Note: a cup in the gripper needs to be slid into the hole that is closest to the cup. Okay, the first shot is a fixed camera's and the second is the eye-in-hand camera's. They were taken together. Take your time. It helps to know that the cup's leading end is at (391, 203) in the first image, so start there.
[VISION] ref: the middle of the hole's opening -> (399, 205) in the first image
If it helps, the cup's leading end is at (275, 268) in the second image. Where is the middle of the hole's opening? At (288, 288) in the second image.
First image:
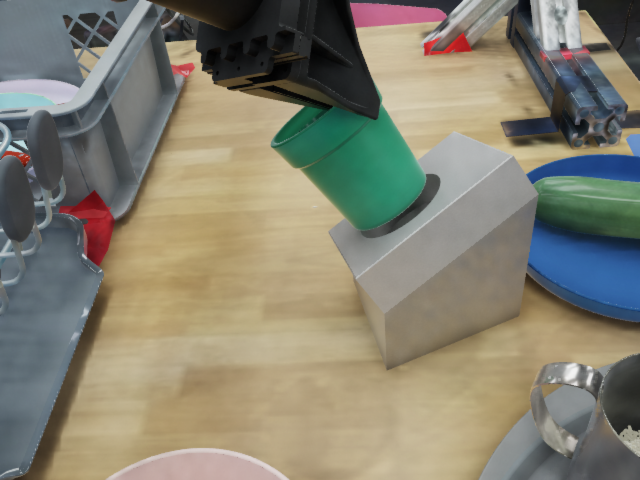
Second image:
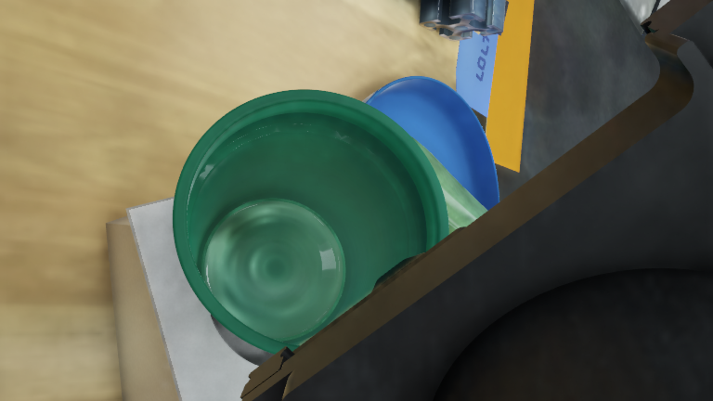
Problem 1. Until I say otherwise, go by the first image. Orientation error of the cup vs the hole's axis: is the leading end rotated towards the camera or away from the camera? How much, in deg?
Towards, 2°
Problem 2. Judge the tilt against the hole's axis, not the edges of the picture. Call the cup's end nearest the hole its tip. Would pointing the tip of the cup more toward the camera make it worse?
Yes
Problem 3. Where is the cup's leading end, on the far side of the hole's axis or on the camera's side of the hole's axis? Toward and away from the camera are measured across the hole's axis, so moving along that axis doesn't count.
Far side
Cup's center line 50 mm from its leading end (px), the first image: (346, 144)
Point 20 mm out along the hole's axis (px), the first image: (381, 182)
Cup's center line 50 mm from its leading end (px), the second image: (298, 240)
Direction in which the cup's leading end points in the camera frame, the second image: [-0.26, 0.27, 0.93]
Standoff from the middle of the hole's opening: 1 mm
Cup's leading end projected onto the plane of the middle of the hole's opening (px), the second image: (275, 268)
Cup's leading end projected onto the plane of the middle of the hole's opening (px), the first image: (392, 204)
